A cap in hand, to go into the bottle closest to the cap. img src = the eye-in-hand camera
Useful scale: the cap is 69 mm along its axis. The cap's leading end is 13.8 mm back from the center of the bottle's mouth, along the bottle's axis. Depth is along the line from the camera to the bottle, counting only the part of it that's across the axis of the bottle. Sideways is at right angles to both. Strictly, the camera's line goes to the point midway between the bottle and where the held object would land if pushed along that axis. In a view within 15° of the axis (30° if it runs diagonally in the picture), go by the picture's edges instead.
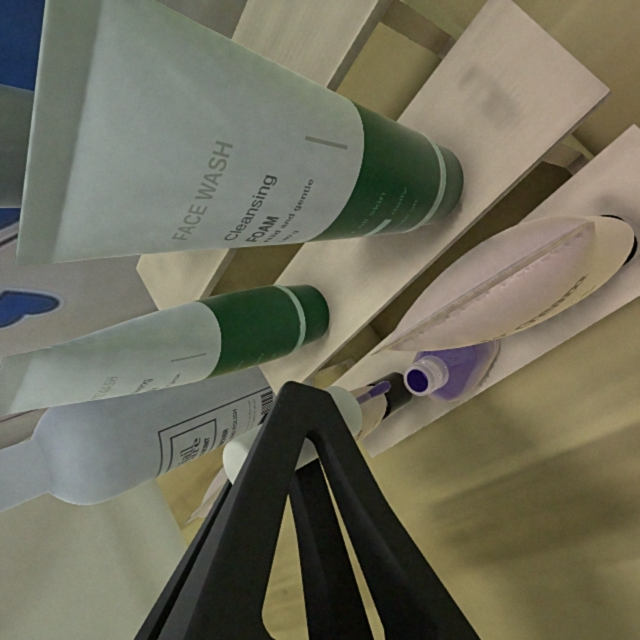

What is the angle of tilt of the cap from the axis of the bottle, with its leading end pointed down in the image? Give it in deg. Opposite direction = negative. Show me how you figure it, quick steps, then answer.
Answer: Leading end at (387, 385)
50 mm back along its center line: (291, 439)
If it were straight, that would be at (290, 438)
The difference has a component of 1.4 px down in the image
At about 3.66 px/mm, that's 1.4 / 3.66 = 0.4 mm
Its rear end leans asin(0.4 / 50) = 0° that way
Answer: 0
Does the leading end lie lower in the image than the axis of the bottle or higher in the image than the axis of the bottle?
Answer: Higher
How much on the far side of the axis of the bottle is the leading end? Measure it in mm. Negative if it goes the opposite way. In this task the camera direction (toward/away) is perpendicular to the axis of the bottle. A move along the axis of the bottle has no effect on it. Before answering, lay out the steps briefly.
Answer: Leading end at (387, 385), bottle at (417, 381)
Gap along the axis ≈ 13.8 mm
Pushed straight in, it lands at (406, 374)
Its miss has a component of 5.7 px away from the camera
Scale that way ≈ 2.15 px/mm
Offset = 5.7 / 2.15 = 2.7 mm
Answer: 2.7
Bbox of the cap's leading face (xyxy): [382, 379, 392, 390]
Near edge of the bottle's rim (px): (425, 376)
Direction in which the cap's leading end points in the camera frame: [0.65, -0.19, 0.73]
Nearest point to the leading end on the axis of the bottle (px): (398, 392)
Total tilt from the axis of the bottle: 0°
